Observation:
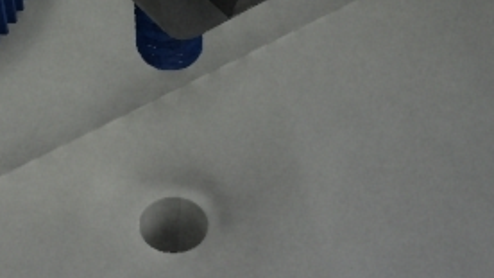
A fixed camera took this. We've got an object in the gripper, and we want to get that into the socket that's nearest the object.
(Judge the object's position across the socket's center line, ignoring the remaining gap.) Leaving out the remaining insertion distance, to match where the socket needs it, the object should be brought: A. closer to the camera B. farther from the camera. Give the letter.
A

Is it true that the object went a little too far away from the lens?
Yes

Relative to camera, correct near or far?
Near
